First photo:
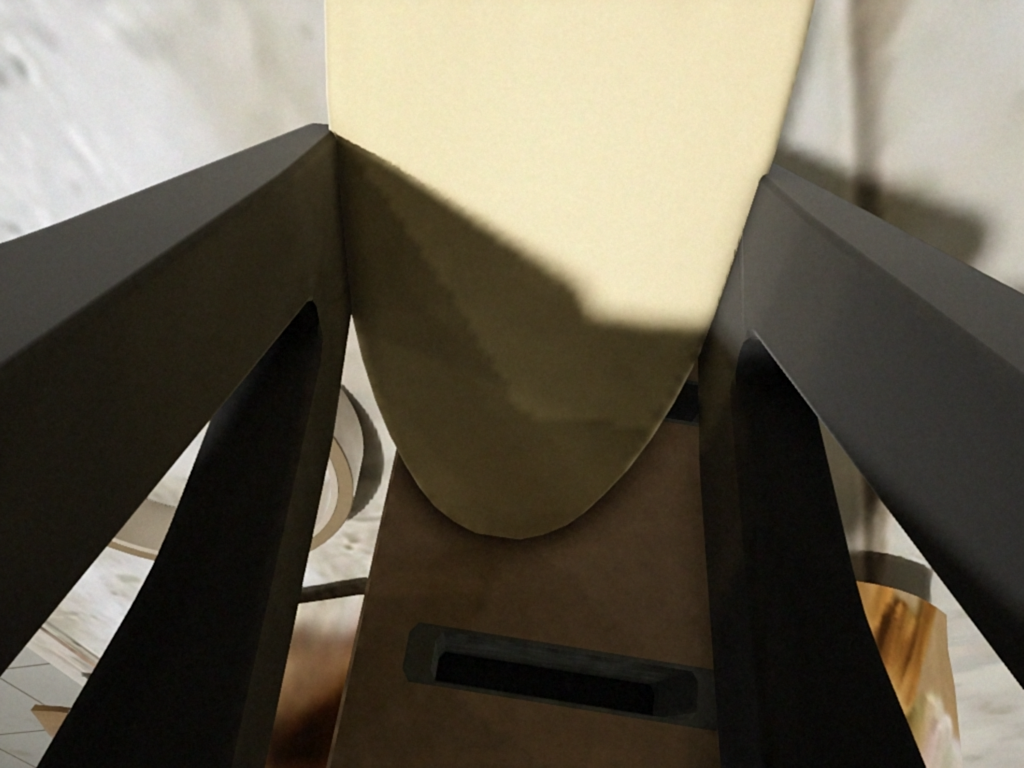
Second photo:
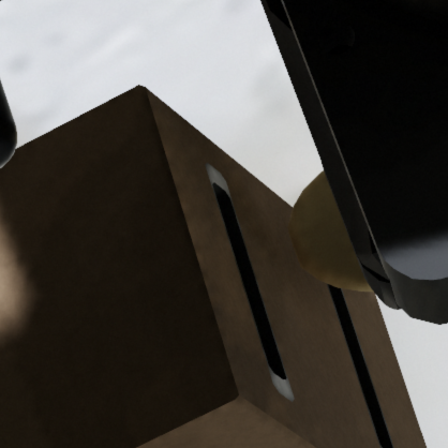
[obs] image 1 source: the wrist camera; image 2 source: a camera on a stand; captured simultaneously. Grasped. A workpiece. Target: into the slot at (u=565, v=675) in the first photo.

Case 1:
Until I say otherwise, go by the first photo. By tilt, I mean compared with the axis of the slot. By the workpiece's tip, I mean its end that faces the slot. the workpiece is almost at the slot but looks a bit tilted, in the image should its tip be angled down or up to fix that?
its tip should be angled up.
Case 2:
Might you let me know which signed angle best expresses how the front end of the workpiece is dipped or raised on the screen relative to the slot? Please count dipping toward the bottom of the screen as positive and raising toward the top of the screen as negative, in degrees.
+21°
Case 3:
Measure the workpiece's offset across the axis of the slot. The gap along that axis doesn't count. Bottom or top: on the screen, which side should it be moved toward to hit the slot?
bottom
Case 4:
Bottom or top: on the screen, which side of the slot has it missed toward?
top
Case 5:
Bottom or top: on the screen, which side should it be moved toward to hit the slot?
bottom
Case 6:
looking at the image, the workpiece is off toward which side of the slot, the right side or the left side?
the left side
